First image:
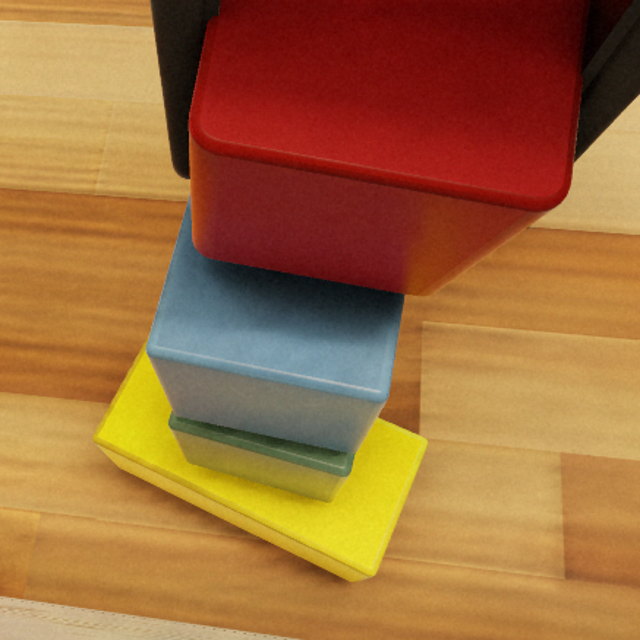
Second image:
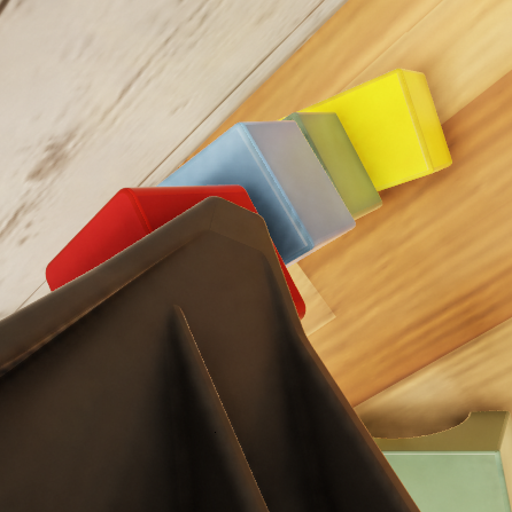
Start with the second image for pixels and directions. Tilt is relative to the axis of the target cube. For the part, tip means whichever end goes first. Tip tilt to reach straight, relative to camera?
9.3° away from the camera.

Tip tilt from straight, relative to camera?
9.3° toward the camera.

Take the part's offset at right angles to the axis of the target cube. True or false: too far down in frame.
True

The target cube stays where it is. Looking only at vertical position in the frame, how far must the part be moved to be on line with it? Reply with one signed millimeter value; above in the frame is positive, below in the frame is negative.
+11.9 mm

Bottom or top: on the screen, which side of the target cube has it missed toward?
bottom

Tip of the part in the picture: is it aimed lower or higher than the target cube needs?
lower

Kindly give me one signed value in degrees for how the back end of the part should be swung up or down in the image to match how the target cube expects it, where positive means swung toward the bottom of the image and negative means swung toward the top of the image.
+8.6°

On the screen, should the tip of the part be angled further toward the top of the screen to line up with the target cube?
Yes

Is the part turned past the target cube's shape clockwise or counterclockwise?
counterclockwise

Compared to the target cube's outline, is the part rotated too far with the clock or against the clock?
against

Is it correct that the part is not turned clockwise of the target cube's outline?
Yes
